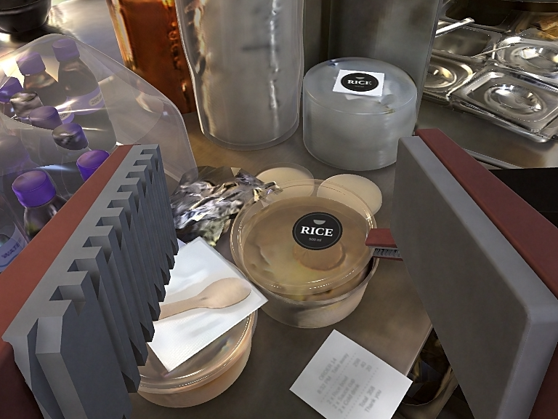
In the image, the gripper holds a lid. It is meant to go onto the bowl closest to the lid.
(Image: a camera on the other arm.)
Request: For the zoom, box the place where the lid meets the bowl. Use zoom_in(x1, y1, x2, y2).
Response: zoom_in(160, 120, 450, 410)
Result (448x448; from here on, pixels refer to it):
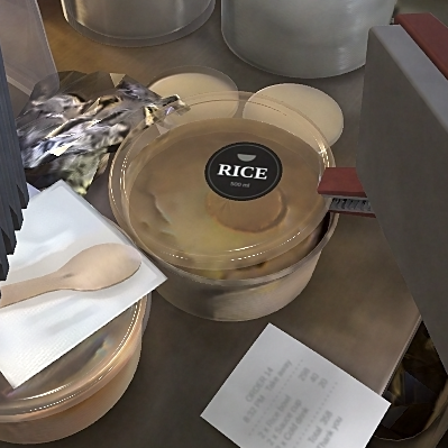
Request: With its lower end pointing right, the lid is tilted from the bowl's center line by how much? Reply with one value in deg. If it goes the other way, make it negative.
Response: 6
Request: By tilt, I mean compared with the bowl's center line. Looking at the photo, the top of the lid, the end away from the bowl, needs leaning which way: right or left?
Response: right
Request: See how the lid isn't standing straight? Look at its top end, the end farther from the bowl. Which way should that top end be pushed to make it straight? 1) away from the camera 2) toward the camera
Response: 1
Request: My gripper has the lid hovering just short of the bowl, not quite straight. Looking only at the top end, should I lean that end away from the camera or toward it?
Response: Away from the camera.
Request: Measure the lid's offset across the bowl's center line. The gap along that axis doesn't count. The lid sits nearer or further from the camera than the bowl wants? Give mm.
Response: Further, 6 mm.
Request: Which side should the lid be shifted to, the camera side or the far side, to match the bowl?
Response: The camera side, 6 mm.
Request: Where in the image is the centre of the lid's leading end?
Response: (220, 172)
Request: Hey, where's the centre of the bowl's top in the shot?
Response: (229, 190)
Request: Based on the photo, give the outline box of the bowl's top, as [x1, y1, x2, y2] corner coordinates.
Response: [120, 116, 338, 283]
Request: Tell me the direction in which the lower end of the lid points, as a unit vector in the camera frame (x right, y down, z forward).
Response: [0.12, 0.69, 0.72]
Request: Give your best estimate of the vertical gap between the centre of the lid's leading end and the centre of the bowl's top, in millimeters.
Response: 10
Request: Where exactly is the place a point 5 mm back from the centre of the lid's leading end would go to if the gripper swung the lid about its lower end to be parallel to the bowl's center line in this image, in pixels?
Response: (220, 167)
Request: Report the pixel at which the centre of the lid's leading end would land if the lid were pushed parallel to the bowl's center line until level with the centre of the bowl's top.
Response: (220, 183)
